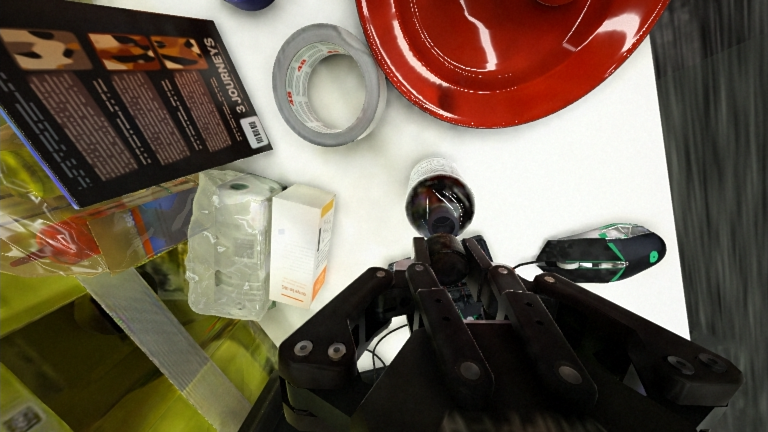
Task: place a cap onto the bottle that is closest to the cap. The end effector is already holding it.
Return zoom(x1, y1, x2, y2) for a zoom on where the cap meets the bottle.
zoom(390, 190, 490, 290)
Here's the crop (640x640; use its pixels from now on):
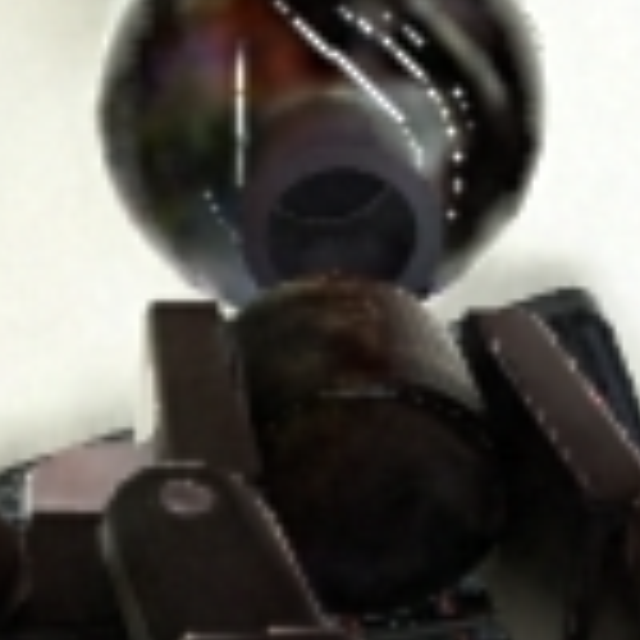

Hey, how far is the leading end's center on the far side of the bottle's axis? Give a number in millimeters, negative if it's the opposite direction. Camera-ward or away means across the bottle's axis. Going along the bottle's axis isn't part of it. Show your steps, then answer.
Leading end at [326, 389], bottle at [340, 236]
Gap along the axis ≈ 20.6 mm
Pushed straight on, it lands at [314, 297]
Its miss has a component of 56.0 px to the far side
Scale that way ≈ 8.06 px/mm
Offset = 56.0 / 8.06 = 6.9 mm
So: 6.9

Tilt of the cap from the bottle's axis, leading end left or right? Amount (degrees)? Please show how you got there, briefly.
Leading end at [326, 389]
20 mm back along its center line: [364, 507]
If it were straight, that would be at [342, 500]
The difference has a component of 21.4 px right
At about 11.32 px/mm, that's 21.4 / 11.32 = 1.9 mm
Its rear end leans asin(1.9 / 20) = 5° that way, so its leading end points left
So: 5° left
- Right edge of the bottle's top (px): [444, 222]
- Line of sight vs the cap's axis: 33°
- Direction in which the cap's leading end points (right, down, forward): [0.03, -0.41, 0.91]
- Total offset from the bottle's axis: 8.0 mm
